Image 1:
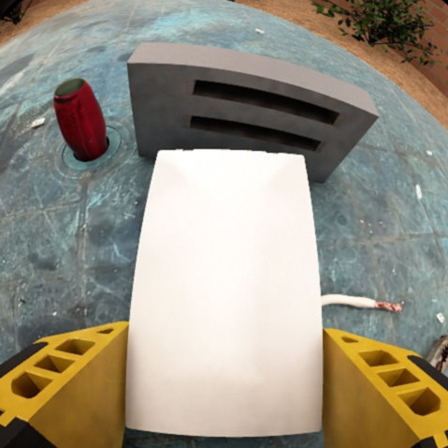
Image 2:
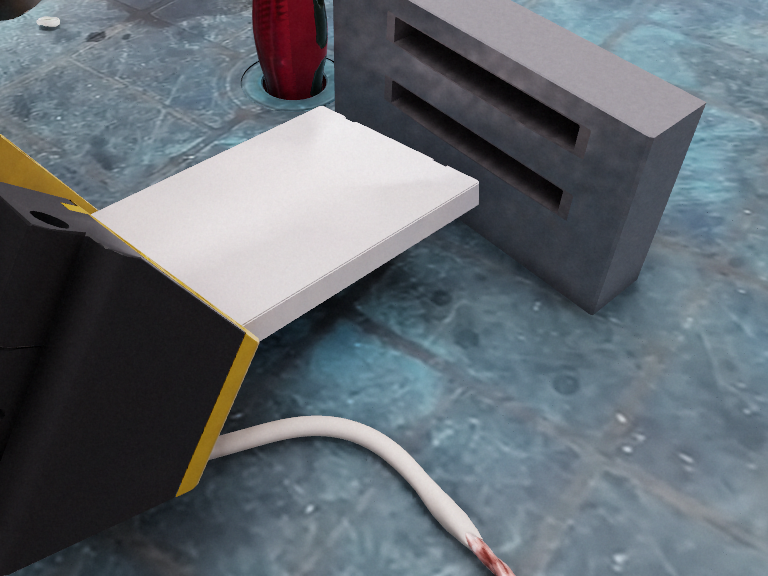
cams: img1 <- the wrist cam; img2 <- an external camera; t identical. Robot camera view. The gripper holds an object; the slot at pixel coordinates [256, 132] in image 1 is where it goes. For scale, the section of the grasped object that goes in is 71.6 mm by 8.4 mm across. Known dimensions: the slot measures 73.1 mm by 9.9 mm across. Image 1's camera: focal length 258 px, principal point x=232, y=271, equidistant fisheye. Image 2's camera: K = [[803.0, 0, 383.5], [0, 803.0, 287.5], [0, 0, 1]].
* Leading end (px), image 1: x=230, y=154
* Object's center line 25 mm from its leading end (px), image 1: x=229, y=194
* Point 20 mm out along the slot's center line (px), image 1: x=257, y=158
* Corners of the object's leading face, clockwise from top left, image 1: x=158, y=150, x=303, y=153, x=299, y=163, x=161, y=160
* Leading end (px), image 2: x=396, y=149
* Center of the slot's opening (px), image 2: x=470, y=144
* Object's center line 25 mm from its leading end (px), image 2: x=335, y=182
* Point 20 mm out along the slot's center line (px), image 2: x=424, y=170
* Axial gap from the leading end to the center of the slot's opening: 0.0194 m
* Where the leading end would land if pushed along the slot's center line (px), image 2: x=439, y=125
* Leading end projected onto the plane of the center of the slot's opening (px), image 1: x=232, y=128
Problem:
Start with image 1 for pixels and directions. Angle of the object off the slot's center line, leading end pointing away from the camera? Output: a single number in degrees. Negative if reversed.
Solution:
1
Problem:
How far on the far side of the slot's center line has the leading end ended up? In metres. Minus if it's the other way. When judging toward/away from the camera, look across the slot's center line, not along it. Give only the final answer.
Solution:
-0.0022
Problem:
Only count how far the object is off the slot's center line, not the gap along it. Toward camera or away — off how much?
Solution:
2.2 mm toward the camera.
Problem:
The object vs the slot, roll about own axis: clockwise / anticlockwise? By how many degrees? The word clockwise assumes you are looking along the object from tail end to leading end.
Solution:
10° anticlockwise
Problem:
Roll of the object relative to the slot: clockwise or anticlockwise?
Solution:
Anticlockwise
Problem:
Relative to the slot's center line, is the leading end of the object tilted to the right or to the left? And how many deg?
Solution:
1° left
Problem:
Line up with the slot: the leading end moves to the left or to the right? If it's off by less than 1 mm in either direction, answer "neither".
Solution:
Right
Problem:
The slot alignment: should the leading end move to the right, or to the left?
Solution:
Right
